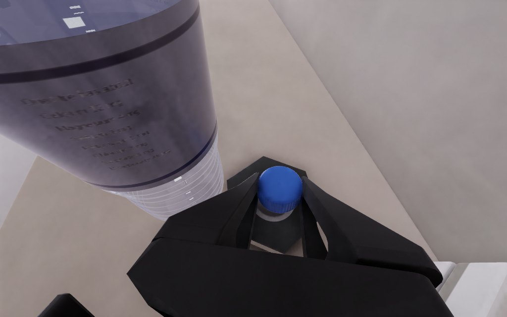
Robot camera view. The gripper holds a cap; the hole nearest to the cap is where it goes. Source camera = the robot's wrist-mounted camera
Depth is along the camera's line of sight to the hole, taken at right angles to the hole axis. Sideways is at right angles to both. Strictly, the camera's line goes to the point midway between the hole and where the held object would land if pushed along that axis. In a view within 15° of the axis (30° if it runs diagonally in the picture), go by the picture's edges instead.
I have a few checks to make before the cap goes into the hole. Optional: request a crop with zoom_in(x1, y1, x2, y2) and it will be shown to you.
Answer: zoom_in(220, 160, 320, 260)
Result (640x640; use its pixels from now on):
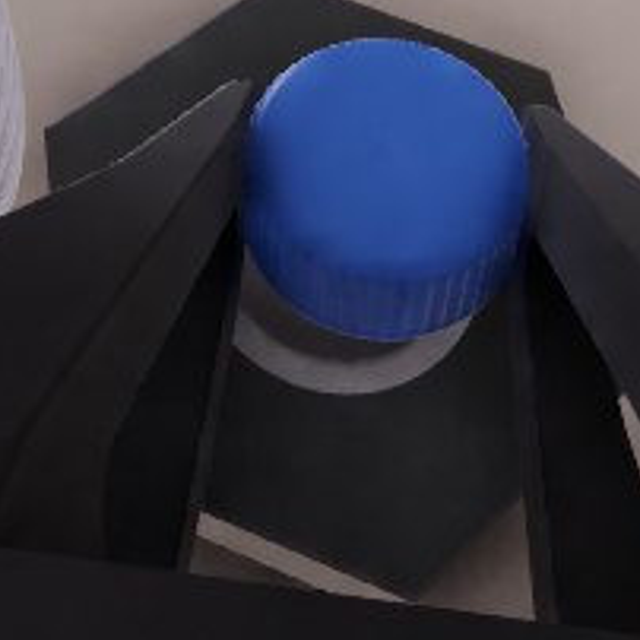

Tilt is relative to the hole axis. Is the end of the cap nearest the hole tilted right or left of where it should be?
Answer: right

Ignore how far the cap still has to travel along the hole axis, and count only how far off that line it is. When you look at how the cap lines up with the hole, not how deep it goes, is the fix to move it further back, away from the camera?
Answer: Yes

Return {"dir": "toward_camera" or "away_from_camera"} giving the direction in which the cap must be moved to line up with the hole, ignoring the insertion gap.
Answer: {"dir": "away_from_camera"}

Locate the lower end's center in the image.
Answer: (378, 209)

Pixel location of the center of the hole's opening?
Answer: (336, 240)

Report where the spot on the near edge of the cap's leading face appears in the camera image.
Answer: (318, 325)

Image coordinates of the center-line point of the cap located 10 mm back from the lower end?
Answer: (384, 162)

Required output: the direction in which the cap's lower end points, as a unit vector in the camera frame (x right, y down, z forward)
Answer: [0.05, 0.63, 0.77]

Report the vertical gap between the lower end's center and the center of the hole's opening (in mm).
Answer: 22.0

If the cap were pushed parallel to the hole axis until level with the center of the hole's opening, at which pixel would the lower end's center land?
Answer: (344, 272)
